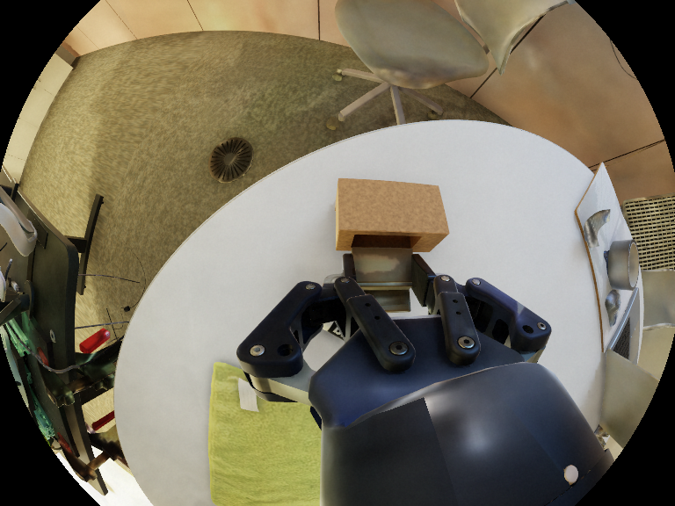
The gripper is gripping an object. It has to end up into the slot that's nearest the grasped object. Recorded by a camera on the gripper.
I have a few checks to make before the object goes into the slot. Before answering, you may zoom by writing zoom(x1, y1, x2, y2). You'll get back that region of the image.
zoom(310, 210, 450, 350)
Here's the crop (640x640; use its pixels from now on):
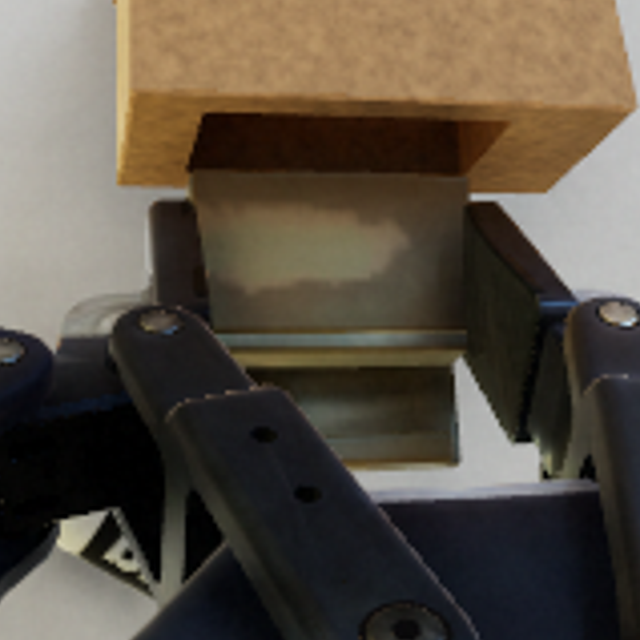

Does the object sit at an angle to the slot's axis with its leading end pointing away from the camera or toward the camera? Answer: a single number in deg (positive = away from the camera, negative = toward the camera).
2

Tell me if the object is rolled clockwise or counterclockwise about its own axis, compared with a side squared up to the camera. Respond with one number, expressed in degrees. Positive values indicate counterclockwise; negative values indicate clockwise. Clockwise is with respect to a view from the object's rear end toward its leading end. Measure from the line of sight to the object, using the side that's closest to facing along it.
-13

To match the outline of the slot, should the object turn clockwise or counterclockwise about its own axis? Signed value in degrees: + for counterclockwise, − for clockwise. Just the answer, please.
-1

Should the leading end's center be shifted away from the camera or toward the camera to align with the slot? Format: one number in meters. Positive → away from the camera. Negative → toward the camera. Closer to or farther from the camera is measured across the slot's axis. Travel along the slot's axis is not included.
-0.009
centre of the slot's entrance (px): (345, 147)
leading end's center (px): (320, 193)
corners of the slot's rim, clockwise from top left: (203, 111), (513, 121), (462, 178), (185, 173)
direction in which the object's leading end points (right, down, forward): [0.00, -0.92, 0.38]
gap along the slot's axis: 0.003 m
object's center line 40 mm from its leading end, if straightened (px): (336, 449)
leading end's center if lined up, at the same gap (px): (347, 169)
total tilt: 2°
